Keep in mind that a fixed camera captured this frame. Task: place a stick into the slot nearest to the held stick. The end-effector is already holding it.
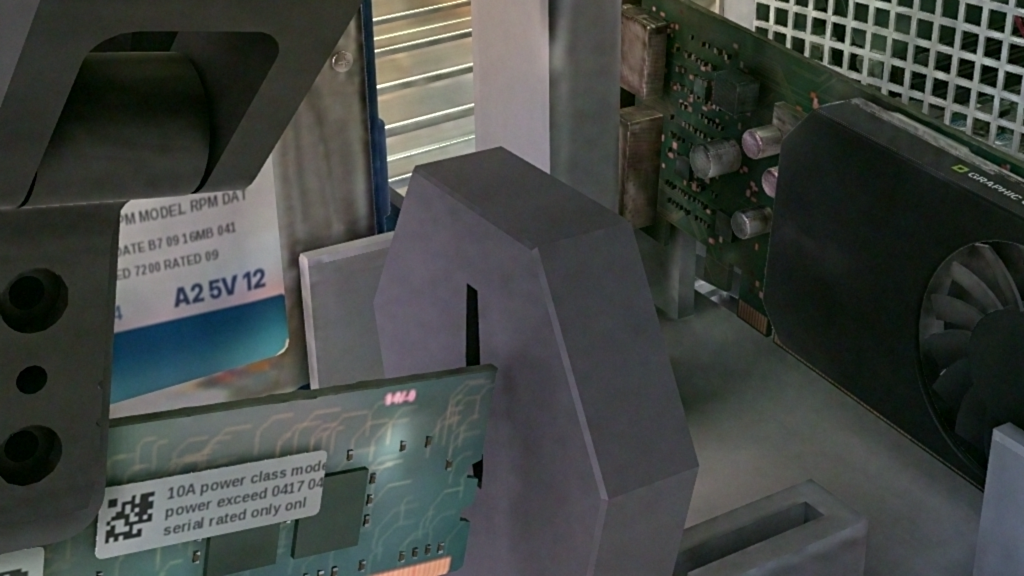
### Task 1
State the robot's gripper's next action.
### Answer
Tilt the stick's tail end 6° down in the image and 12° away from the camera, pivoting on its leading end. Move the stick 11 mm up in the image and 3 mm away from the camera. Then push it straight in.
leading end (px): [477, 468]
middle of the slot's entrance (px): [473, 389]
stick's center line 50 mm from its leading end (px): [127, 538]
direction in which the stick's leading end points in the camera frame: [0.78, -0.08, 0.62]
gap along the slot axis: 4 mm
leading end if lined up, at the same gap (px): [445, 397]
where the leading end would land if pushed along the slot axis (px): [505, 459]
